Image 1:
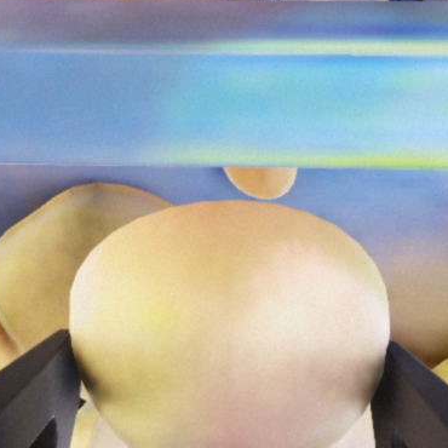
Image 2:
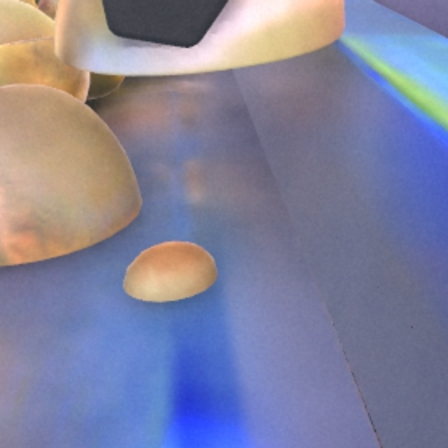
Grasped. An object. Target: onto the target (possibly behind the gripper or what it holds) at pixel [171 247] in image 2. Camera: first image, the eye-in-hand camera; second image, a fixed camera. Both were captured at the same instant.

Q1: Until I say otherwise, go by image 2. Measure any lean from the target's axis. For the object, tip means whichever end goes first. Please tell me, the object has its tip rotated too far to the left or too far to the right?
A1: Too far to the right.
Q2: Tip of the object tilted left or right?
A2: Right
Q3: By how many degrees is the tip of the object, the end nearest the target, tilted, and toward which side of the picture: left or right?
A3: 2° to the right
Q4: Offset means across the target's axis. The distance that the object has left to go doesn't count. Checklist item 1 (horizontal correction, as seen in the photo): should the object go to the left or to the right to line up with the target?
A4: Left
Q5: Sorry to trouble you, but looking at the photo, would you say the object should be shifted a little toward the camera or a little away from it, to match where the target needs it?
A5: toward
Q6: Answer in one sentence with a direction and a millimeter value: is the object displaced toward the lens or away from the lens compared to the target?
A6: It is displaced 5.7 mm away from the lens.
